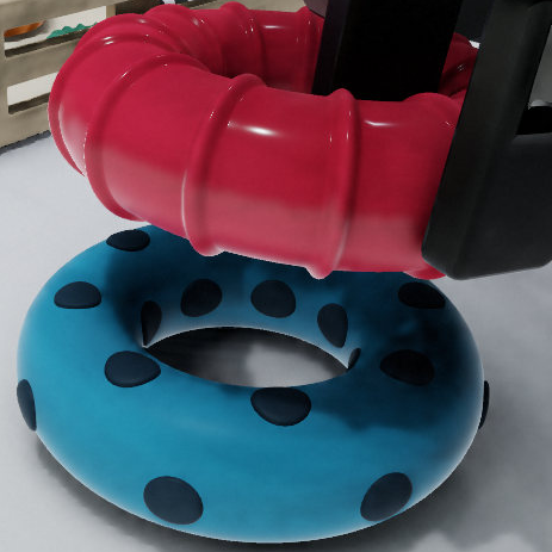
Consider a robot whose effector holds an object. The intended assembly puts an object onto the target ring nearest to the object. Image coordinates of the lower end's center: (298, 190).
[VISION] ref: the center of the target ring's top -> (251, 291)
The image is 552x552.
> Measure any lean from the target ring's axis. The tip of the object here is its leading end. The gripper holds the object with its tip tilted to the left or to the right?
The tip is tilted to the left.
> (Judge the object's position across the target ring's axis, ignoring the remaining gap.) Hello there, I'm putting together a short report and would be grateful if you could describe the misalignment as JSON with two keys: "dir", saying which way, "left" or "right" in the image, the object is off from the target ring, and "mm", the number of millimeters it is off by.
{"dir": "right", "mm": 7}
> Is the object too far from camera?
Yes
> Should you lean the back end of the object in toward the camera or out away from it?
toward
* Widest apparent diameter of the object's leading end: 425 px
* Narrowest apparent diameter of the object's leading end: 150 px
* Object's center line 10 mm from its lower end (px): (306, 141)
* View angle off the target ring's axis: 60 degrees
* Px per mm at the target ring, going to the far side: 2.4
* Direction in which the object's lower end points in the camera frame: [-0.09, 0.88, 0.46]
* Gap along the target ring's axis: 22 mm
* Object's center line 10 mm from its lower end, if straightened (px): (304, 142)
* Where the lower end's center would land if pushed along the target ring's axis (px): (287, 288)
